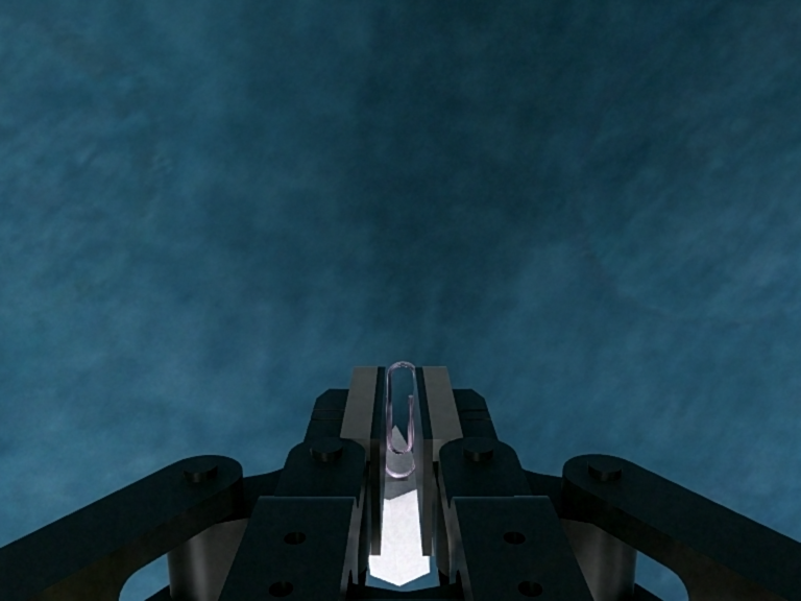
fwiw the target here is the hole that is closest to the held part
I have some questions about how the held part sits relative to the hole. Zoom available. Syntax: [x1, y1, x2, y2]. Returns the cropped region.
[300, 360, 500, 560]
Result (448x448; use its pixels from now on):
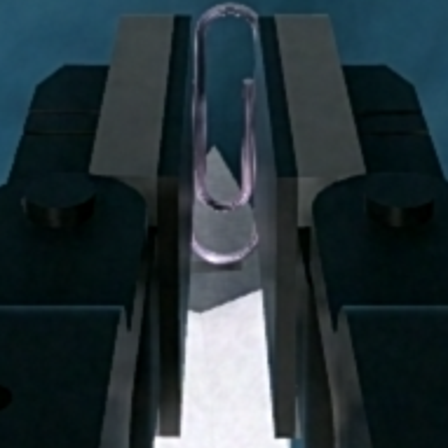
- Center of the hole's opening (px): (204, 266)
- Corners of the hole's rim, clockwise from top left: (163, 263), (245, 258), (245, 270), (162, 274)
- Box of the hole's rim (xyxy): [162, 258, 245, 274]
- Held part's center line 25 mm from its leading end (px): (224, 41)
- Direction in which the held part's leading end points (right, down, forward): [0.00, 0.93, 0.37]
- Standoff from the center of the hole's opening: 3.6 mm
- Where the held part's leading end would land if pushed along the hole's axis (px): (227, 293)
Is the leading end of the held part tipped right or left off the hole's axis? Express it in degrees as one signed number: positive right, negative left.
-5
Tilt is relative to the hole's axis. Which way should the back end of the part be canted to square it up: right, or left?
It should be canted left.
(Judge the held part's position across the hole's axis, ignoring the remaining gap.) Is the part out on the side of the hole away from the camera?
No
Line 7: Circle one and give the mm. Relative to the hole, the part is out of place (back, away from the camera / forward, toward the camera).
Forward, toward the camera, 5.0 mm
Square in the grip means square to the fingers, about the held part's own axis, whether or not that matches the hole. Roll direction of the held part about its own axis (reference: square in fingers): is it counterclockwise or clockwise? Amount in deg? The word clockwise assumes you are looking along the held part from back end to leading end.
Counterclockwise, 1°
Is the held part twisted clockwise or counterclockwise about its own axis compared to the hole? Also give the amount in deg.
Counterclockwise, 3°
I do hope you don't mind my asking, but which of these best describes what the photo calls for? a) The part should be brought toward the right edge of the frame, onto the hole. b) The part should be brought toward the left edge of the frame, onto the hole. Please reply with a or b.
b
